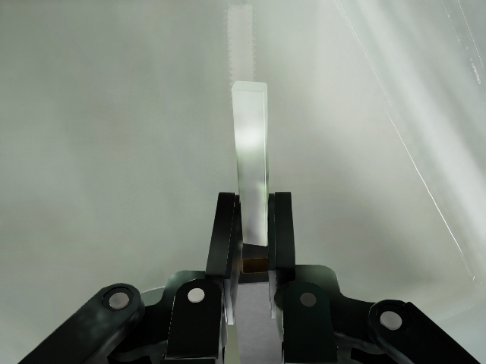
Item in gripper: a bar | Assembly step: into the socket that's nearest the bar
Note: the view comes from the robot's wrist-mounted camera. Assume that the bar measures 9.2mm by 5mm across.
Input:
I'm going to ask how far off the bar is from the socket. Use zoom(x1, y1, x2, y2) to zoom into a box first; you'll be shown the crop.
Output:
zoom(200, 160, 350, 310)
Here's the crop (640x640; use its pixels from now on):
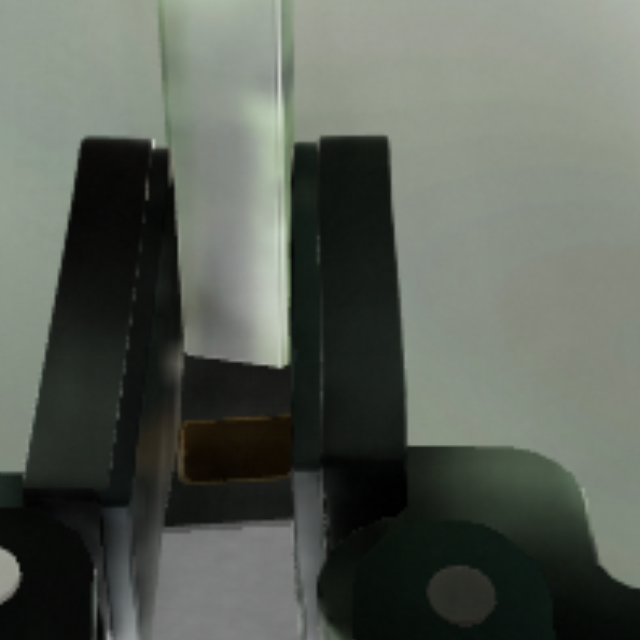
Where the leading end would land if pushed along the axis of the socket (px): x=244, y=429
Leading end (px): x=239, y=342
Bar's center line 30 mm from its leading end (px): x=227, y=54
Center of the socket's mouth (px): x=247, y=448
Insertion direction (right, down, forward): [0.05, 0.79, 0.61]
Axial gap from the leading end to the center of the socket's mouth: 10.3 mm
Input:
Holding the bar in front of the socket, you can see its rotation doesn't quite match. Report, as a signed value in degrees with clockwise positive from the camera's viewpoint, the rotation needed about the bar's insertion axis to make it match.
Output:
-15 degrees
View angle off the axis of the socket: 43°
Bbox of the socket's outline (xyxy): [181, 416, 314, 482]
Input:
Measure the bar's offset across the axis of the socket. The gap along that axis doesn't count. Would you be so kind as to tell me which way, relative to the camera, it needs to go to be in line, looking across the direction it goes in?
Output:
Toward the camera
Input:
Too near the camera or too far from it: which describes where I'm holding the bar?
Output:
Too far from it.
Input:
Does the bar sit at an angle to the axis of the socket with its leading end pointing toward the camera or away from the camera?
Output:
Away
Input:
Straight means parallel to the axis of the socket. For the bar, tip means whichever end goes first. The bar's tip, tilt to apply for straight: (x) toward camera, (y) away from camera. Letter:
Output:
x
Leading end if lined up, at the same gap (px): x=242, y=361
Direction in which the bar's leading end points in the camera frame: [0.05, 0.77, 0.63]
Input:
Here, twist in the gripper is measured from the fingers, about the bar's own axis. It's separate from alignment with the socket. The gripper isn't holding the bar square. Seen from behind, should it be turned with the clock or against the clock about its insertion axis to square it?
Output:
It should be turned against the clock.
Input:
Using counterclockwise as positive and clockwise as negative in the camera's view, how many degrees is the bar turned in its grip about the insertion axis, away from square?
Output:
-11°
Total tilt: 2°
